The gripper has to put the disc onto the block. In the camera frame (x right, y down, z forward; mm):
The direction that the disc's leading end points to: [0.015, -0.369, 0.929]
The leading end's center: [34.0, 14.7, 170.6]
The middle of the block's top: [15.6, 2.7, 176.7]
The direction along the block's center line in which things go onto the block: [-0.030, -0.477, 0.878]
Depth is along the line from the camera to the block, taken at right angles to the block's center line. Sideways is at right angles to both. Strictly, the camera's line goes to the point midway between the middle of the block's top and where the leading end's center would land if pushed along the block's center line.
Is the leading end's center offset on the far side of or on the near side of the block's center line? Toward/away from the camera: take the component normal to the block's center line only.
far side
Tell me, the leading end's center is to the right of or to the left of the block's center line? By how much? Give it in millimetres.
15 mm right
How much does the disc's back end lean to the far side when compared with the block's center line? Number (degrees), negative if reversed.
-7
